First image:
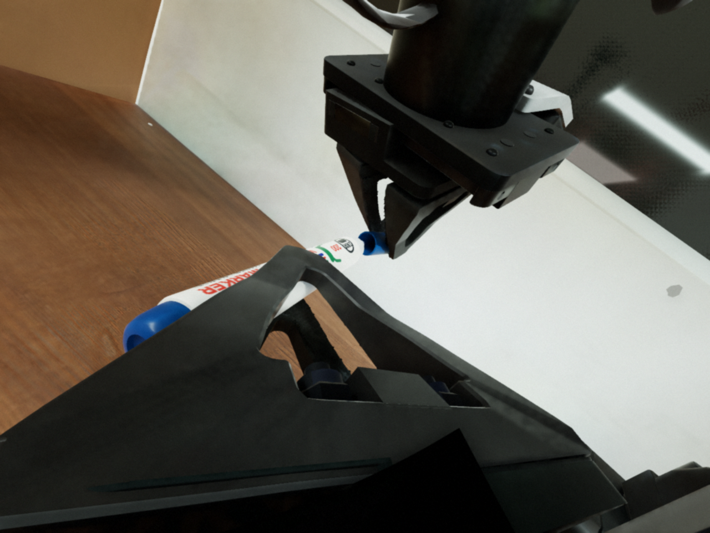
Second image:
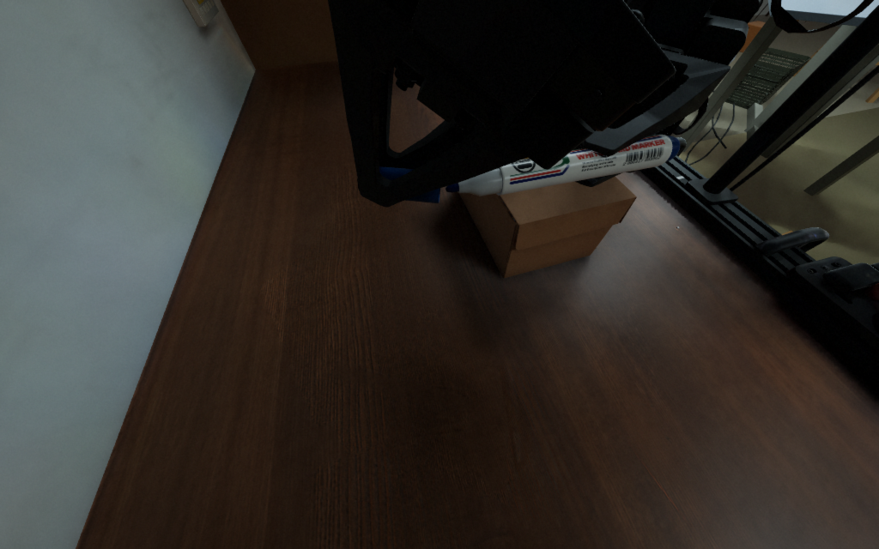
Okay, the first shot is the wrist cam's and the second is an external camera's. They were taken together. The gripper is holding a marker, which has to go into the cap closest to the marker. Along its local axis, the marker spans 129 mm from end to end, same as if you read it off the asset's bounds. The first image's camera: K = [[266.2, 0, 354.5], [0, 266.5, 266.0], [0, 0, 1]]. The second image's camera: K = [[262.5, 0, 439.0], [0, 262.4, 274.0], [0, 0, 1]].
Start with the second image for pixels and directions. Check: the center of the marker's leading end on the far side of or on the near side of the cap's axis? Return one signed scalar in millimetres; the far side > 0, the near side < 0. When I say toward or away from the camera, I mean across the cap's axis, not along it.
-0.5

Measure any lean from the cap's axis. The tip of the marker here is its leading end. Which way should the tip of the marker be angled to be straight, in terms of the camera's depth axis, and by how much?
Away from the camera, 12°

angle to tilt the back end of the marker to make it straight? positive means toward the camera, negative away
+12°

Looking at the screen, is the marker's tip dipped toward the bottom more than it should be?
Yes
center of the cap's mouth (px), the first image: (366, 243)
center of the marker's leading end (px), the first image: (362, 243)
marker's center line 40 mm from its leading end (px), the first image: (337, 255)
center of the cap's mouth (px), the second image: (440, 187)
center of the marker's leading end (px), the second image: (445, 189)
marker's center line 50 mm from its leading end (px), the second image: (537, 172)
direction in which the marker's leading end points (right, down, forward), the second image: [-0.97, 0.21, -0.11]
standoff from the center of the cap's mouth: 2.9 mm
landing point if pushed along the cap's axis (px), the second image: (439, 189)
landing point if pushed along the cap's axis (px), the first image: (365, 243)
